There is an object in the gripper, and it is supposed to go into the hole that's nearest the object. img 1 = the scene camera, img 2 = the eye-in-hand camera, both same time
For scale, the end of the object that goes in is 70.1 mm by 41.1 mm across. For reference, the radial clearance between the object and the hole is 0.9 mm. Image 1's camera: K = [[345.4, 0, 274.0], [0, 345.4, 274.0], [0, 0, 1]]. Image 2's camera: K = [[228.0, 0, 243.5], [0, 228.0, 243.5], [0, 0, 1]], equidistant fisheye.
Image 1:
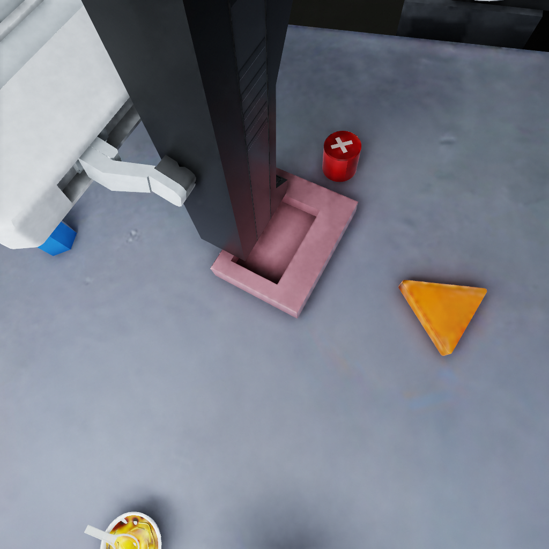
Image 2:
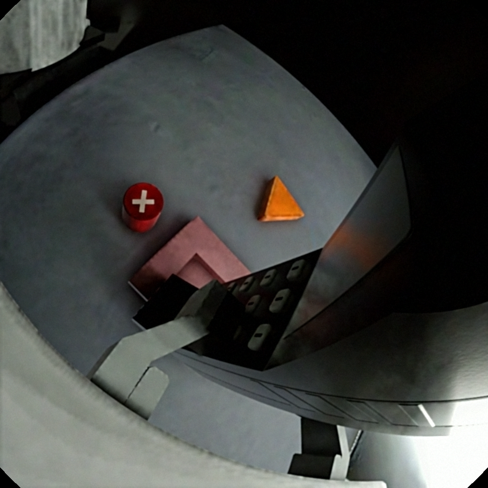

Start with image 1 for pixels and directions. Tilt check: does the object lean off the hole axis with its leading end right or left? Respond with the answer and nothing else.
left
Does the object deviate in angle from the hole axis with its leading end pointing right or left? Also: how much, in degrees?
left, 4 degrees
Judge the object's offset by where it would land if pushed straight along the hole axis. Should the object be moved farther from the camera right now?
No
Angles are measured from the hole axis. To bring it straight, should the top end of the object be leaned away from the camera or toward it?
Lean it 3 degrees away from the camera.
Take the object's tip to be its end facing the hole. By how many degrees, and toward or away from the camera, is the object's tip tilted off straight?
3 degrees, away from the camera.
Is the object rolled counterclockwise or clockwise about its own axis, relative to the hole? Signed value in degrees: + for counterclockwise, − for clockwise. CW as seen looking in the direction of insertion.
+1
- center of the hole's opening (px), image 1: [276, 235]
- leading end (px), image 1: [244, 215]
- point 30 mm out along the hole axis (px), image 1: [272, 217]
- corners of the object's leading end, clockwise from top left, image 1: [244, 172], [286, 192], [245, 261], [200, 238]
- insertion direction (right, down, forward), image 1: [0.09, 0.33, 0.94]
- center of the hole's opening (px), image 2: [211, 302]
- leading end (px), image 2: [184, 330]
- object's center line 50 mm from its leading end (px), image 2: [213, 332]
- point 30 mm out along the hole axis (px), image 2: [227, 302]
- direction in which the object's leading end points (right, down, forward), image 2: [-0.54, 0.31, 0.78]
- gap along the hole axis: 3.4 mm
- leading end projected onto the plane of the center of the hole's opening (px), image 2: [183, 329]
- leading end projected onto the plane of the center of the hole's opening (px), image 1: [245, 217]
